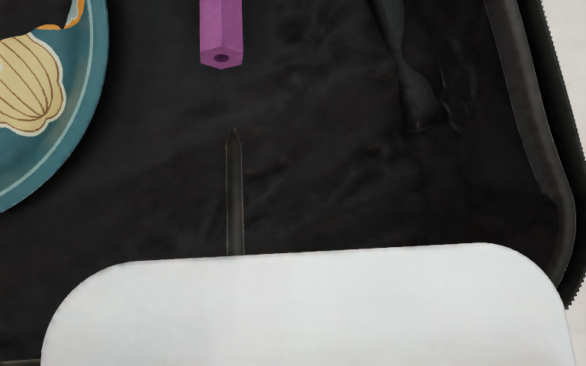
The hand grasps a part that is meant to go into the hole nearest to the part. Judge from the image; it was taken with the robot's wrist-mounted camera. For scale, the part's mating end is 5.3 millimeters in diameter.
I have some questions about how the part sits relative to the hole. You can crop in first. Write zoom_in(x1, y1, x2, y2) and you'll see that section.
zoom_in(50, 0, 290, 240)
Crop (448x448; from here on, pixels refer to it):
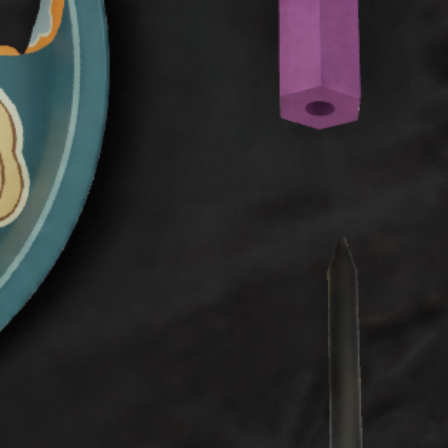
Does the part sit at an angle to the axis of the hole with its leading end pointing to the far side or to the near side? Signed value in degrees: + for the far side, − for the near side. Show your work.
If it were straight, the part would be seen about 69° from end-on
It's seen about 59° from end-on
Its rear end leans 69 - 59 = 10° to the near side, so its leading end points to the far side
Answer: 10
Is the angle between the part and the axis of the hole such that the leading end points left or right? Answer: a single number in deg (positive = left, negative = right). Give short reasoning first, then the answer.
Leading end at [341, 239]
30 mm back along its center line: [344, 386]
If it were straight, that would be at [345, 395]
The difference has a component of 0.6 px left
At about 5.69 px/mm, that's 0.6 / 5.69 = 0.1 mm
Its rear end leans asin(0.1 / 30) = 0° that way
Answer: 0
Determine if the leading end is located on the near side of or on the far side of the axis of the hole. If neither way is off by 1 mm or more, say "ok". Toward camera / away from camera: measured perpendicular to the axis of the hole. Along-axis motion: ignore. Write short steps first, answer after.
Leading end at [341, 239], hole at [319, 108]
Gap along the axis ≈ 32.4 mm
Pushed straight in, it lands at [338, 84]
Its miss has a component of 24.9 px to the near side
Scale that way ≈ 2.5 px/mm
Offset = 24.9 / 2.5 = 10.0 mm
Answer: near side
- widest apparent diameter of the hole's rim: 30 px
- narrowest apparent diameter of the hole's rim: 15 px
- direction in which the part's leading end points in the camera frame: [-0.07, -0.91, 0.42]
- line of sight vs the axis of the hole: 62 deg
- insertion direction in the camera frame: [-0.05, -0.97, 0.24]
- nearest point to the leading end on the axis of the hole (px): [322, 256]
